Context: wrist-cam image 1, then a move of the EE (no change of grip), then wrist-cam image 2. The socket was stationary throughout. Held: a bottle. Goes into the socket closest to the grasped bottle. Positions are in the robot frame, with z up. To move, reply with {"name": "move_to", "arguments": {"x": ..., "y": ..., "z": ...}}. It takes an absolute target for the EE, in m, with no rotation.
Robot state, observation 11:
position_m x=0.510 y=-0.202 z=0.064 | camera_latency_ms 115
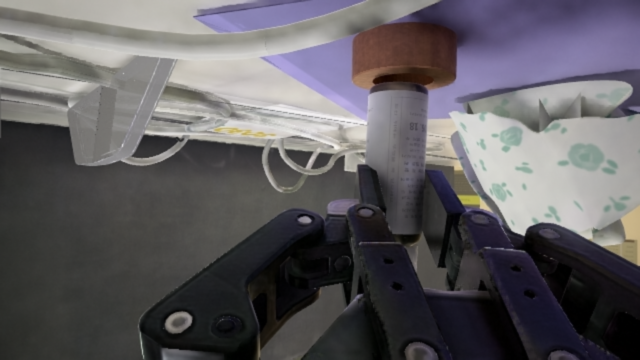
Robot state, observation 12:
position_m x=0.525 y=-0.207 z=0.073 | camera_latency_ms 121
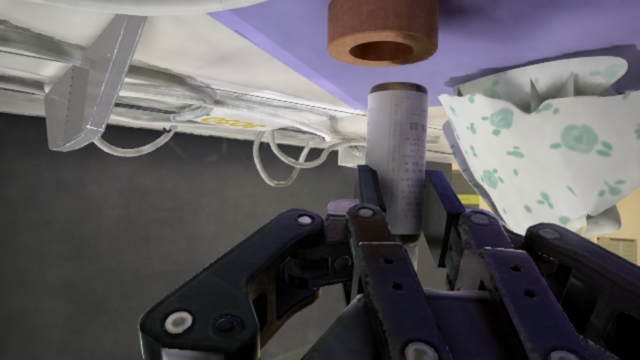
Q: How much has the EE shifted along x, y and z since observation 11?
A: x=0.015 y=-0.005 z=0.009
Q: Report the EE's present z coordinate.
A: 0.073
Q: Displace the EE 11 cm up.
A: {"name": "move_to", "arguments": {"x": 0.525, "y": -0.207, "z": 0.183}}
